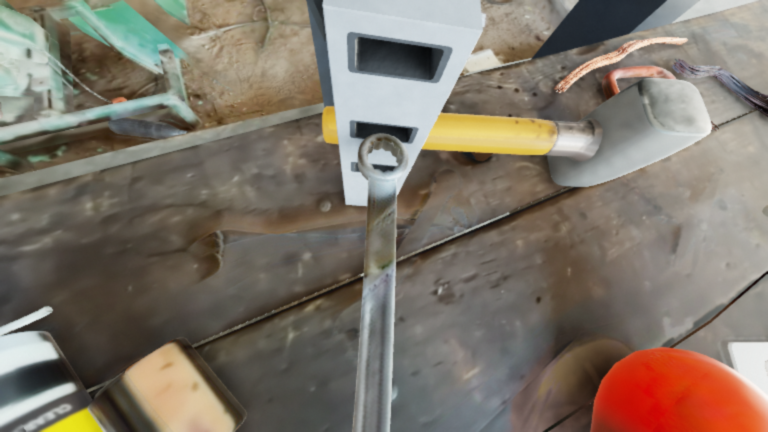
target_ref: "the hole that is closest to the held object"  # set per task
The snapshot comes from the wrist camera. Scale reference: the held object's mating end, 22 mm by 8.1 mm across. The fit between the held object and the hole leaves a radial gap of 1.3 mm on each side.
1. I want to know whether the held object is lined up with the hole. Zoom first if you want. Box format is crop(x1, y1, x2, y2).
crop(250, 60, 490, 300)
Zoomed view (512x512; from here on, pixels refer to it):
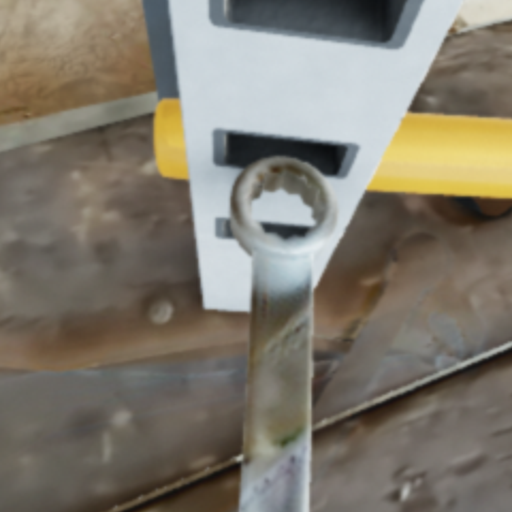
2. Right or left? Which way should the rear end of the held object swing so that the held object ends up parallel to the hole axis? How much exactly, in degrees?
Right, 1°
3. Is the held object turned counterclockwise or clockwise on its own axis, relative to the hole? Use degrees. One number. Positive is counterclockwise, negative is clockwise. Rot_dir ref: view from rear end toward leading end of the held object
-1
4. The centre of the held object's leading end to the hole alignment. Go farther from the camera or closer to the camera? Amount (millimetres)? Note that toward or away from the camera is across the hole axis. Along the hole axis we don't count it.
Closer, 3.5 mm
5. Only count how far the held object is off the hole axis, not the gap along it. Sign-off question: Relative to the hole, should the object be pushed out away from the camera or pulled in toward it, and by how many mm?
In toward the camera, 3.5 mm
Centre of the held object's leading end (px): [283, 166]
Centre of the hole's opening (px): [284, 155]
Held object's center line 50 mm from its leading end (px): [270, 400]
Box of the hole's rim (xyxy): [223, 132, 349, 175]
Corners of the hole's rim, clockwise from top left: [224, 132], [349, 146], [337, 175], [223, 164]
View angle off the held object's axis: 56°
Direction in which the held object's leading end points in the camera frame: [0.05, -0.96, 0.28]
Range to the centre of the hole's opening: 11.1 cm
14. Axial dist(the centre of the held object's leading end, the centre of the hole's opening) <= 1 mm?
Yes
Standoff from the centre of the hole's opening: 0.3 mm
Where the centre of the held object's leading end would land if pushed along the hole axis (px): [283, 165]
